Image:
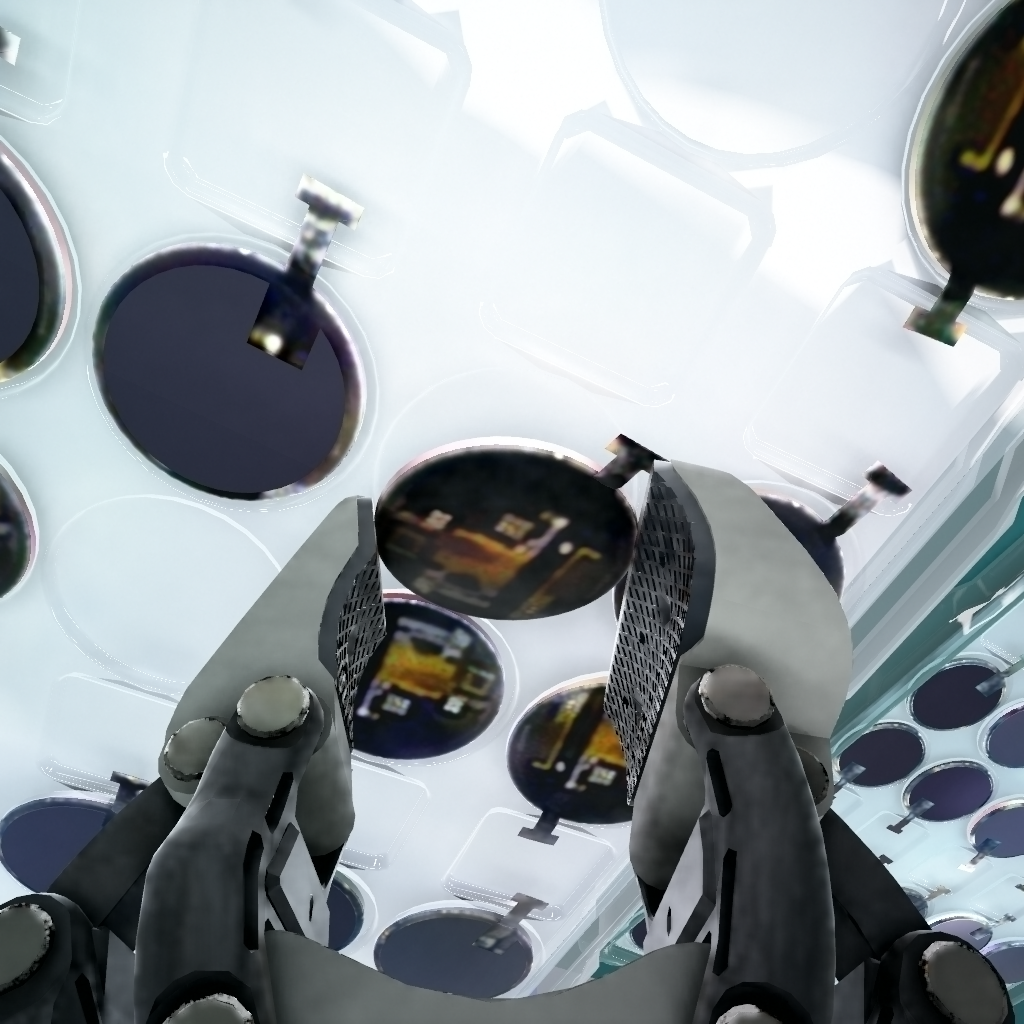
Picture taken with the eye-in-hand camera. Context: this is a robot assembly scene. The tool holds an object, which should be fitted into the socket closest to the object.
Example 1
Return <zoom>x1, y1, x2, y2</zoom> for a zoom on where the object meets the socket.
<zoom>220, 220, 770, 770</zoom>
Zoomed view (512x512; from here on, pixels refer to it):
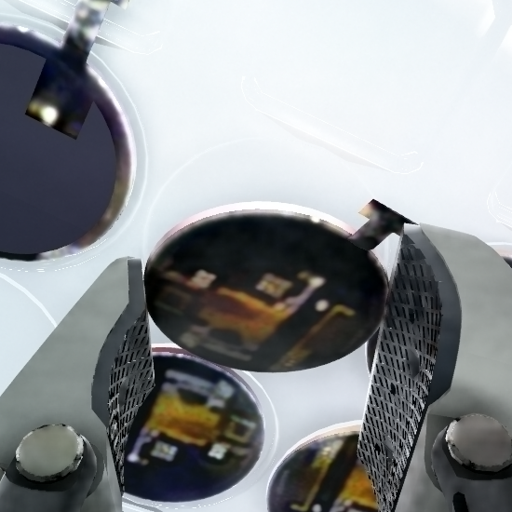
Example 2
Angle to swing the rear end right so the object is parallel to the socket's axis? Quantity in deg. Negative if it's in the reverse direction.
+1
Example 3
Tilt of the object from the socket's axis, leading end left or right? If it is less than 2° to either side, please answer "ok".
ok
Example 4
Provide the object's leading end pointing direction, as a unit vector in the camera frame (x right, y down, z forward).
[0.04, -0.73, 0.68]
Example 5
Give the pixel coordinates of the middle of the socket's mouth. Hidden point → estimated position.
[266, 254]
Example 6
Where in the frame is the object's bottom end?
[266, 290]
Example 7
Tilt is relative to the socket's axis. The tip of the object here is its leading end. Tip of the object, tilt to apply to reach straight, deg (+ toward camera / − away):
-18°
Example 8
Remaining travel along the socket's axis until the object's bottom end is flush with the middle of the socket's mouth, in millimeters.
9 mm
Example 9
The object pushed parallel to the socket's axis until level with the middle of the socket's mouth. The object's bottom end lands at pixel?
[266, 267]
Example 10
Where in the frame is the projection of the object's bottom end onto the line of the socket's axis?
[266, 276]
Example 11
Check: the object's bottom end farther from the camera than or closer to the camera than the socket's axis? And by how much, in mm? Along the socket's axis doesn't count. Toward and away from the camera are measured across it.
farther, 3 mm
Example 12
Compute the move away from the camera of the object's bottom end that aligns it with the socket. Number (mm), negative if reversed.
-3
